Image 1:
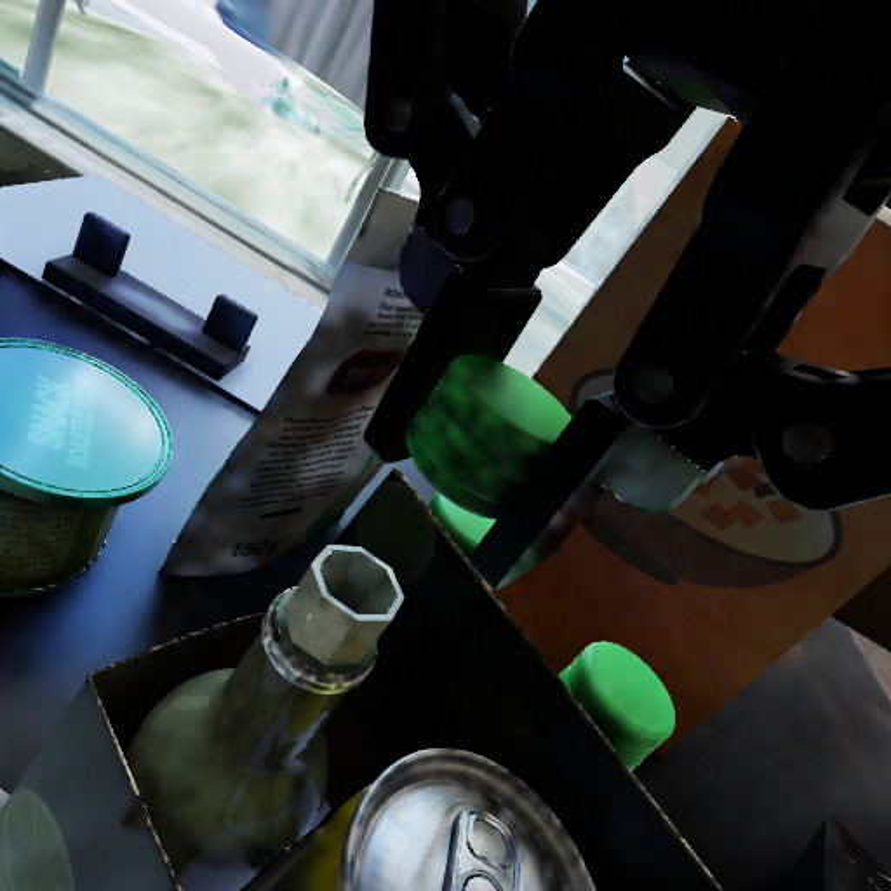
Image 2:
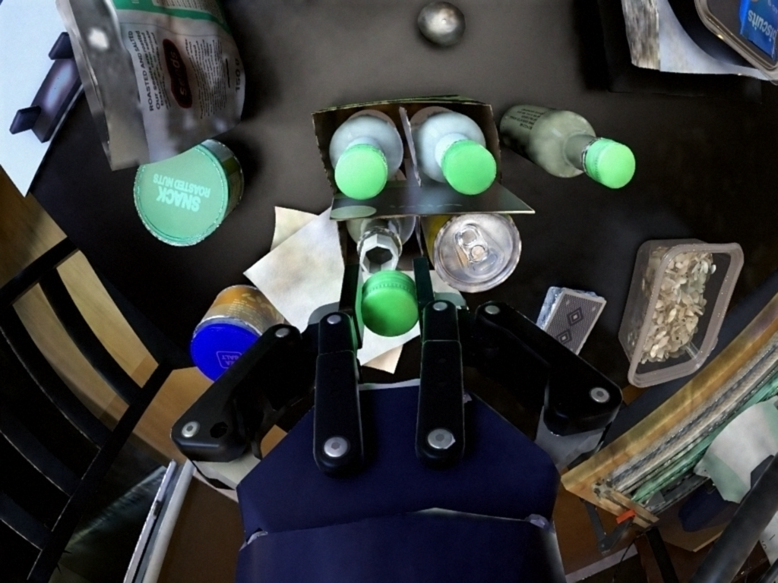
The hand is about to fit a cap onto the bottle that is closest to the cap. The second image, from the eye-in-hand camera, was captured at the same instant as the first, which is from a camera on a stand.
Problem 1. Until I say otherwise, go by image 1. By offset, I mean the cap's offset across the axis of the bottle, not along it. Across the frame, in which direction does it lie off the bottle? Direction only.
right

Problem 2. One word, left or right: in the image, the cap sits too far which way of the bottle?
right

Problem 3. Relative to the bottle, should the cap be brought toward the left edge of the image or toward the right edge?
It should be brought toward the left edge.

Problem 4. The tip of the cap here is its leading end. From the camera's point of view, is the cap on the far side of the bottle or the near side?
The near side
